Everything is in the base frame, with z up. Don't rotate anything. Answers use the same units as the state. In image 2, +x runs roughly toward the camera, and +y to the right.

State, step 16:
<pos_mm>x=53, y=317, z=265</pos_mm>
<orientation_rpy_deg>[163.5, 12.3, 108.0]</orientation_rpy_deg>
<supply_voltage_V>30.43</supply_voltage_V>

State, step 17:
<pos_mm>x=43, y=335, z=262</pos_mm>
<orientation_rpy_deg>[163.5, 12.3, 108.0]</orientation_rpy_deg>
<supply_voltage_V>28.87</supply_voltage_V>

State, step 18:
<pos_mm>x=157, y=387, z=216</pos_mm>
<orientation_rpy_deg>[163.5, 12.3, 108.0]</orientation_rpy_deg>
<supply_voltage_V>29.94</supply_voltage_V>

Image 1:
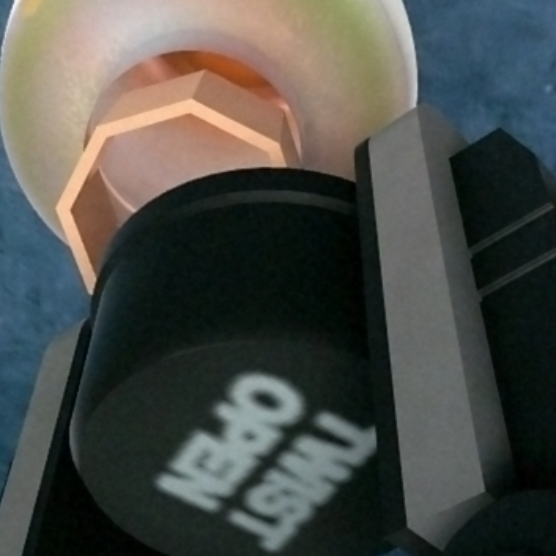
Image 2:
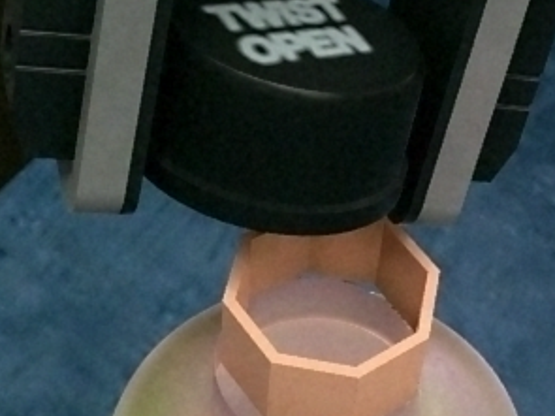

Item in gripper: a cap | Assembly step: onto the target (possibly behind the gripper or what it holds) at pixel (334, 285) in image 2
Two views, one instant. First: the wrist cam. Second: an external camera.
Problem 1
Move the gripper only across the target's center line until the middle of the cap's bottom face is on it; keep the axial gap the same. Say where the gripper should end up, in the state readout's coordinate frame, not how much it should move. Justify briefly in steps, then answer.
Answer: Now at x=157, y=387, z=216
Move by x=5, y=10, z=0
x: 157 + 5 = 162
y: 387 + 10 = 397
z: 216 + 0 = 216
Final answer: x=162, y=397, z=216

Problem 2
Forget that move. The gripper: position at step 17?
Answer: x=43, y=335, z=262
